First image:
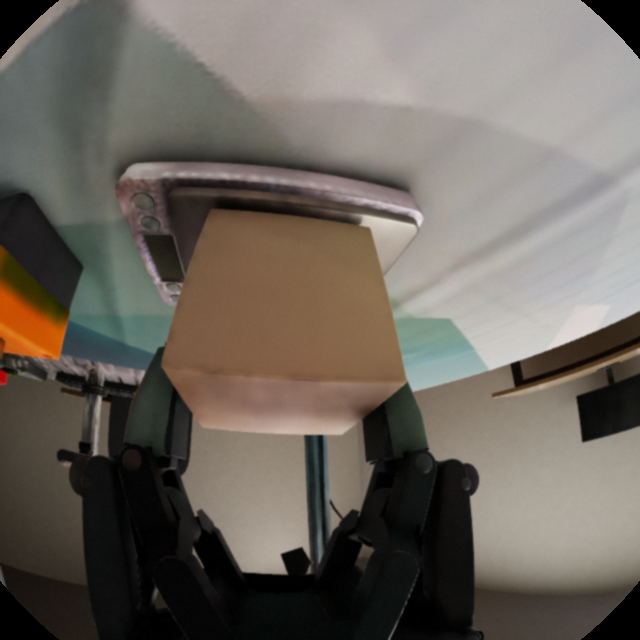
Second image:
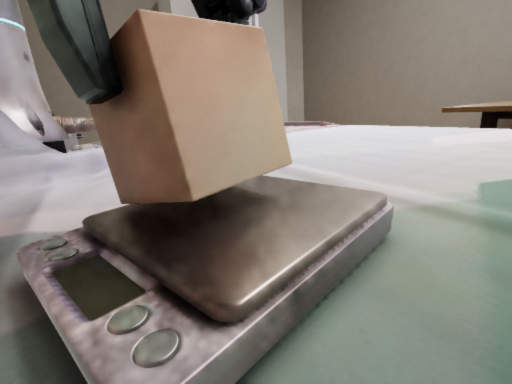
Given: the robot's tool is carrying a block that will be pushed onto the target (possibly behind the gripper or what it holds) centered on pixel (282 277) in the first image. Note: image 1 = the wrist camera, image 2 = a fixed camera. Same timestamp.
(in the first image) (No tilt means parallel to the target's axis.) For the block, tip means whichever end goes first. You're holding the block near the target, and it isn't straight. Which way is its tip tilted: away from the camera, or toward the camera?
away
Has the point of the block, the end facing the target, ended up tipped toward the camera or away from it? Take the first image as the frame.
Away from it
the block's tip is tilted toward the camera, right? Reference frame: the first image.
no
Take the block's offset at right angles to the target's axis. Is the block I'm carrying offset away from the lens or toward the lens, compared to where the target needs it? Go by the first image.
It's offset toward the lens.
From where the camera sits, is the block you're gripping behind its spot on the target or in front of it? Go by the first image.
In front
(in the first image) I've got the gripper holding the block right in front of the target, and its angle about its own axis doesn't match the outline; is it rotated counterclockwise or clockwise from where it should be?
It's rotated 2° counterclockwise from where it should be.
